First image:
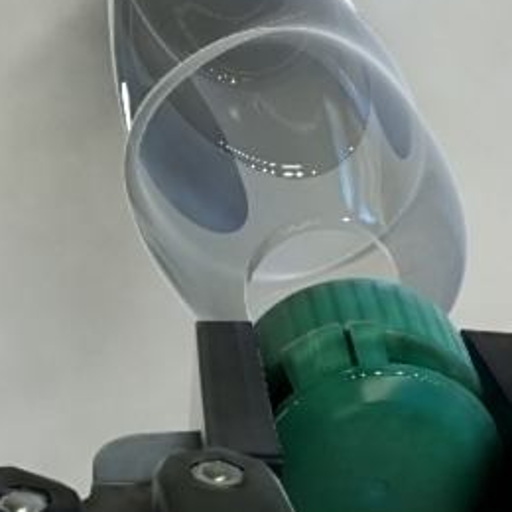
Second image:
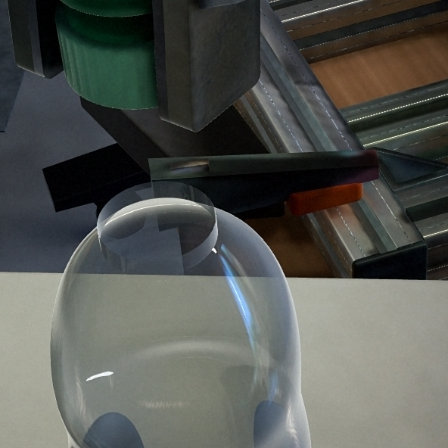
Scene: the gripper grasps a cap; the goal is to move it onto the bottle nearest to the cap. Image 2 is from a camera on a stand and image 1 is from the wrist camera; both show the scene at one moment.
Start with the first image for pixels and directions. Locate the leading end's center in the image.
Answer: (348, 381)
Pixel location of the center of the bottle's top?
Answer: (319, 286)
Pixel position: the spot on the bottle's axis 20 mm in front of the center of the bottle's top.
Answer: (339, 351)
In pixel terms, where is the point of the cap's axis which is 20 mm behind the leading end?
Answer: (376, 476)
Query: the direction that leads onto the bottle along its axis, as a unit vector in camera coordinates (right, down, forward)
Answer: [0.02, -0.41, 0.91]
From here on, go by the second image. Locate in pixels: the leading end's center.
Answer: (145, 59)
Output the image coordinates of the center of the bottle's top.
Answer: (158, 236)
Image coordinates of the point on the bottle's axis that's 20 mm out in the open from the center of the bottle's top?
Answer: (147, 157)
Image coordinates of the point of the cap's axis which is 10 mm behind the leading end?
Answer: (138, 13)
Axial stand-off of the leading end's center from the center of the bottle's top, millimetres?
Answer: 38 mm
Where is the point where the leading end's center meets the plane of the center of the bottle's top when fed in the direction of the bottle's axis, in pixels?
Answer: (167, 214)
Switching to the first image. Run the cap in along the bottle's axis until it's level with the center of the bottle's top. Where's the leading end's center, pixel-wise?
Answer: (308, 251)
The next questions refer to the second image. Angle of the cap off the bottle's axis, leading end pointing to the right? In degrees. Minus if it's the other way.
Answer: 0.4
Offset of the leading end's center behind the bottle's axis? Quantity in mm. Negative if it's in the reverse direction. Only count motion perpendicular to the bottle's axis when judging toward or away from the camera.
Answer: 6
